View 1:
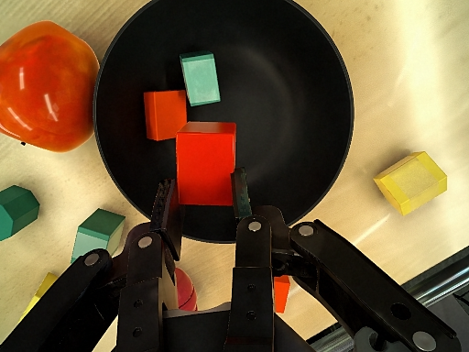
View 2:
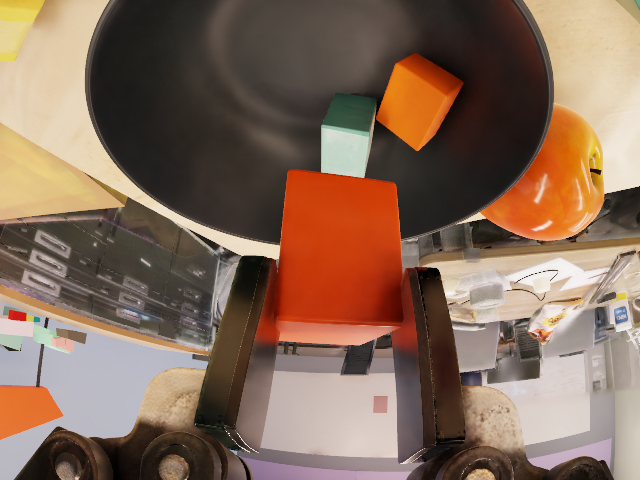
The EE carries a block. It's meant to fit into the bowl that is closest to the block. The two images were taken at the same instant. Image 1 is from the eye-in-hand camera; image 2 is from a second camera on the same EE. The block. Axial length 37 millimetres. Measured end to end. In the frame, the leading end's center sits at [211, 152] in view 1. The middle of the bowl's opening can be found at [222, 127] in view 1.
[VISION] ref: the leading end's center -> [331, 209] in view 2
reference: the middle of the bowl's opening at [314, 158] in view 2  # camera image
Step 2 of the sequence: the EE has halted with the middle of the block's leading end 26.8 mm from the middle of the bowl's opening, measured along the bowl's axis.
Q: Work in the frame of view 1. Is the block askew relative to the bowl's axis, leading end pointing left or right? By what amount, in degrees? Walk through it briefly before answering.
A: Leading end at [211, 152]
30 mm back along its center line: [206, 166]
If it were straight, that would be at [206, 166]
The difference has a component of 0.5 px right
At about 2.02 px/mm, that's 0.5 / 2.02 = 0.2 mm
Its back end leans asin(0.2 / 30) = 0° that way
So: 0°
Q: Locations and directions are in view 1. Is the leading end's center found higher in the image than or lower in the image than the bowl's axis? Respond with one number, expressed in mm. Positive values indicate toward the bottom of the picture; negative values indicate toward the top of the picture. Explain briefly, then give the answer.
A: Leading end at [211, 152], bowl at [222, 127]
Gap along the axis ≈ 26.8 mm
Pushed straight in, it lands at [215, 143]
Its miss has a component of 16.8 px toward the bottom of the picture
Scale that way ≈ 1.51 px/mm
Offset = 16.8 / 1.51 = 11.1 mm
So: 11.1
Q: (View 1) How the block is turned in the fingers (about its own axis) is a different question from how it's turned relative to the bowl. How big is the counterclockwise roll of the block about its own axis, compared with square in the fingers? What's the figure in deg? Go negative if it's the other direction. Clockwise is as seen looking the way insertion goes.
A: -10
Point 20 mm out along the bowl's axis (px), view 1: [220, 132]
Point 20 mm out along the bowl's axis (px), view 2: [311, 206]
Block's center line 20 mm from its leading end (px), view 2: [329, 274]
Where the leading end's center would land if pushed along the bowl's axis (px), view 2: [333, 140]
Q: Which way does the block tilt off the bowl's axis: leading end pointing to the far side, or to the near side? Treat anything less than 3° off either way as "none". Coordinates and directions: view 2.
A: none
